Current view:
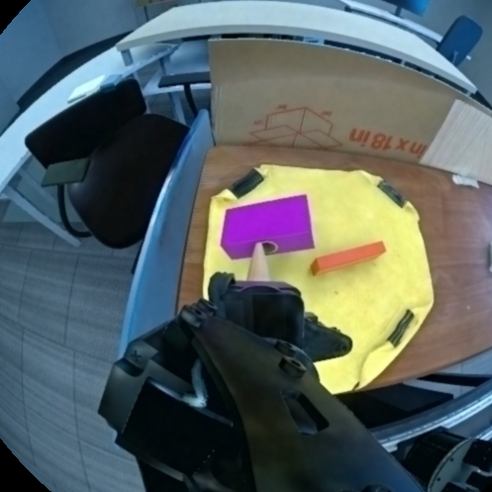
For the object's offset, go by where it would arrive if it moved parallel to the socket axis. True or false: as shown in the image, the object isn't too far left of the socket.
False
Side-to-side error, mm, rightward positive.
-6.7 mm
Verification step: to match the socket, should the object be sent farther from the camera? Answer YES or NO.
YES
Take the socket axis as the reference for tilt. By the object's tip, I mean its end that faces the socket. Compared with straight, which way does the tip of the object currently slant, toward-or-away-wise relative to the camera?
Toward the camera
